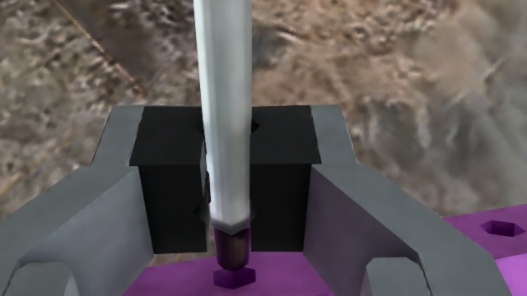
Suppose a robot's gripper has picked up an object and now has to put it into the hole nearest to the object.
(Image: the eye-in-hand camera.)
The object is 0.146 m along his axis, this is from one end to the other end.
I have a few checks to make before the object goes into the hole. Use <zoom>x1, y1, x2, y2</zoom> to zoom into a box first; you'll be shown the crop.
<zoom>110, 66, 340, 296</zoom>
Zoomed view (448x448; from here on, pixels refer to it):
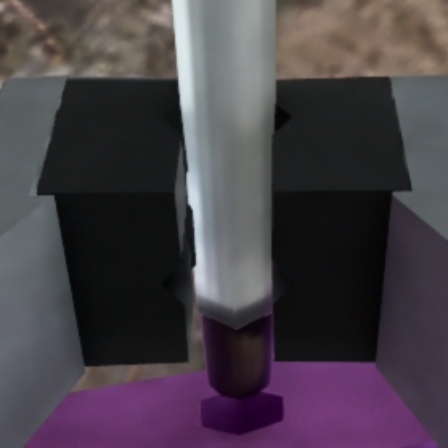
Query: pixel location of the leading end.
(239, 377)
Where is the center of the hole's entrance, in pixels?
(240, 410)
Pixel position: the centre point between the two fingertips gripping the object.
(233, 132)
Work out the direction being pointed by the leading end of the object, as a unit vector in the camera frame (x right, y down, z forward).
[-0.02, 0.76, 0.66]
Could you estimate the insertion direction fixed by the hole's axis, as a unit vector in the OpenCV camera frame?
[0.04, 0.97, 0.24]
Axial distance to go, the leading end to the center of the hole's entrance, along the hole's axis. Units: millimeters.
4 mm
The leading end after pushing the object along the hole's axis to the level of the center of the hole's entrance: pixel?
(241, 409)
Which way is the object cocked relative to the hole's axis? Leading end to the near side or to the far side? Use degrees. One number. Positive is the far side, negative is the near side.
27
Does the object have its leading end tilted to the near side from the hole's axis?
No
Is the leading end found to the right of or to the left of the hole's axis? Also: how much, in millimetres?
0 mm
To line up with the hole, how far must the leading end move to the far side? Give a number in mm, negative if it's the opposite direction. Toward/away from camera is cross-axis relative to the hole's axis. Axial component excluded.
0
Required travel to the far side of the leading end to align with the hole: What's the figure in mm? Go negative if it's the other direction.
0
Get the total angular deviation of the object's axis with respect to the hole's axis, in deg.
27 deg
